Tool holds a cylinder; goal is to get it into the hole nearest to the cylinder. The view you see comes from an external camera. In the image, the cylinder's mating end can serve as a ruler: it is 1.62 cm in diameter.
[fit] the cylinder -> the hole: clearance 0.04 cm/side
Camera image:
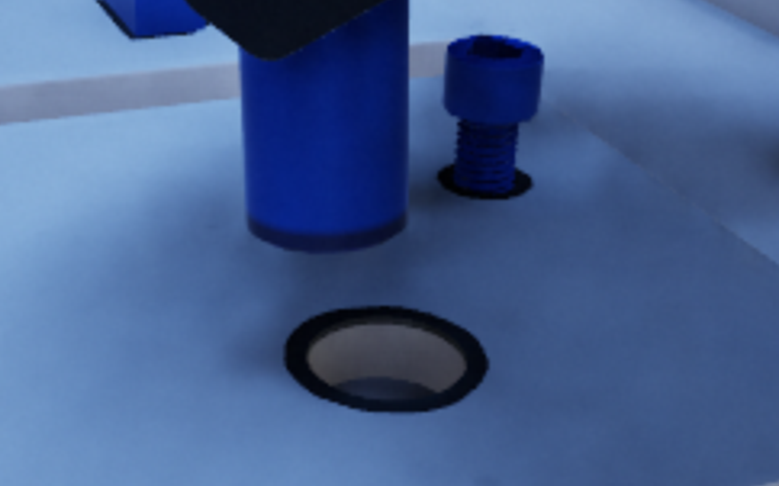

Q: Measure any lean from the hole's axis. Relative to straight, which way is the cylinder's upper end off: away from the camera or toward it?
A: Its upper end is off away from the camera.

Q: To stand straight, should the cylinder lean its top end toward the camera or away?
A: toward

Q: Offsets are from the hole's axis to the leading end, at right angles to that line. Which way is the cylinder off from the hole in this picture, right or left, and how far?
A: Left, 7 mm

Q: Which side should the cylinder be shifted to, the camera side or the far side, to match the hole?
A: The far side, 4 mm.

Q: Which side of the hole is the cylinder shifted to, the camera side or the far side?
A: The camera side, 4 mm.
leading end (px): (327, 224)
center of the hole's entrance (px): (386, 356)
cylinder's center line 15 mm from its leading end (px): (324, 78)
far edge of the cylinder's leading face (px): (330, 195)
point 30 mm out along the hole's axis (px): (403, 94)
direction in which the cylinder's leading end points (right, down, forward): [0.01, 0.93, 0.38]
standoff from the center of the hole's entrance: 17 mm
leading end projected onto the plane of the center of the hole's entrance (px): (321, 372)
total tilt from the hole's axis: 6°
